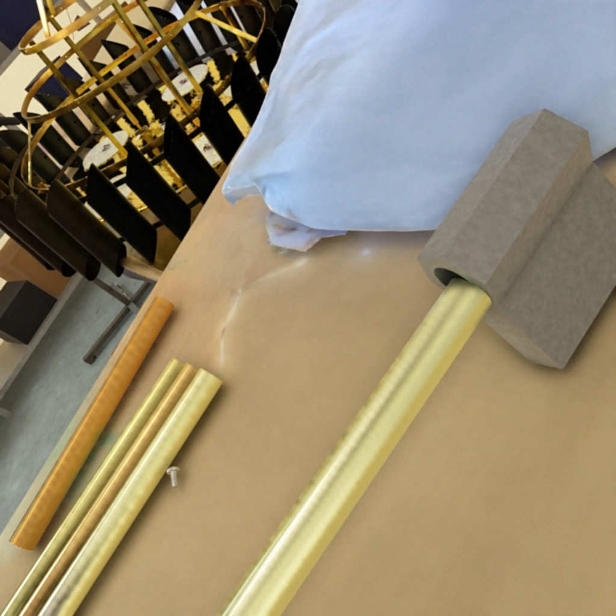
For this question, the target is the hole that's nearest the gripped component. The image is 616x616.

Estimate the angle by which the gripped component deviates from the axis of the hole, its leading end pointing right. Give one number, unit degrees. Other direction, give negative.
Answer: 1
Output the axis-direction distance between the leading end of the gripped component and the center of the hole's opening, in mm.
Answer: 1 mm
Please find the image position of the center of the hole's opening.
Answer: [455, 283]
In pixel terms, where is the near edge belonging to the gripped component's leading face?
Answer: [475, 285]
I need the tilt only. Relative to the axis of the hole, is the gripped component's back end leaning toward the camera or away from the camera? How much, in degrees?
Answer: Toward, 1 degree
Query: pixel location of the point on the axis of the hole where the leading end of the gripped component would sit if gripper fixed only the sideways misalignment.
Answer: [454, 284]
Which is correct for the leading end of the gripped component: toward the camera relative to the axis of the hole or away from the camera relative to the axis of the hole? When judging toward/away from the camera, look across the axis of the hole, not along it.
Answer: Toward
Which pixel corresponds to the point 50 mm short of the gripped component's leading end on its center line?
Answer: [368, 441]
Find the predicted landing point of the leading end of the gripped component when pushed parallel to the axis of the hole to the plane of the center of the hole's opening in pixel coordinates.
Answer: [471, 290]
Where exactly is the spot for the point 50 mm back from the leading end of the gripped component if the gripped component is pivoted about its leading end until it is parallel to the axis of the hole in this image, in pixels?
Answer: [369, 442]
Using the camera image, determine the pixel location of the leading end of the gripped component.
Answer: [470, 292]
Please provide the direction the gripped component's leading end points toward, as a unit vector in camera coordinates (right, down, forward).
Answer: [0.59, -0.79, 0.17]
